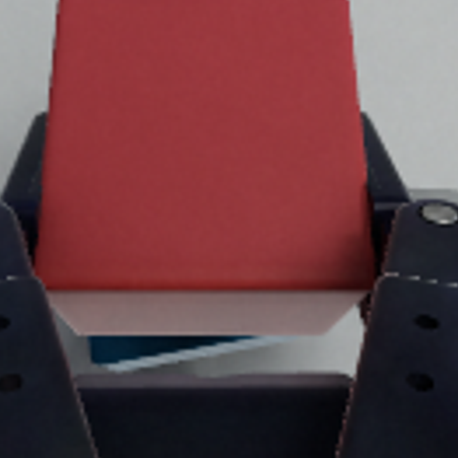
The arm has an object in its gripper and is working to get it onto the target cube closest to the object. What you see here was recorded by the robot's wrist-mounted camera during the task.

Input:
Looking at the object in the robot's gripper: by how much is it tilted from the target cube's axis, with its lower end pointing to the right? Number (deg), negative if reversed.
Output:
-1

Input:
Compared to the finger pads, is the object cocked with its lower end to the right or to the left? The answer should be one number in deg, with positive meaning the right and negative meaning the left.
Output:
0

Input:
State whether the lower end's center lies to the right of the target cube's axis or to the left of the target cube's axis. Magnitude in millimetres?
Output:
3 mm right

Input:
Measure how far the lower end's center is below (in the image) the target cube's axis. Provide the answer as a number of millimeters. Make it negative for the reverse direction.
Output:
-1

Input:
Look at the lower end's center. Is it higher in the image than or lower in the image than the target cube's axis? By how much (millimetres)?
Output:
1 mm higher

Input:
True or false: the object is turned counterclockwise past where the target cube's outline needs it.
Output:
False

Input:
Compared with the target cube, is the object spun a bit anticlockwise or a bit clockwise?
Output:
clockwise

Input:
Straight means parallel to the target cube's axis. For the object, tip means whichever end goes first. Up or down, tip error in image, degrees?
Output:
Down 4°

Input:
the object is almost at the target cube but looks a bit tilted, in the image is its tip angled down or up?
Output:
its tip is angled down.
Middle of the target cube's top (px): [188, 227]
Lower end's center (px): [201, 211]
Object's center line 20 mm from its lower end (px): [202, 182]
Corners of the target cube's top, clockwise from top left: [66, 137], [275, 104], [321, 326], [88, 366]
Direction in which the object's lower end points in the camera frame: [-0.01, 0.48, 0.88]
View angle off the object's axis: 15°
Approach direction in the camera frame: [0.01, 0.42, 0.91]
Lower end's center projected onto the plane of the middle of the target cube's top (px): [201, 223]
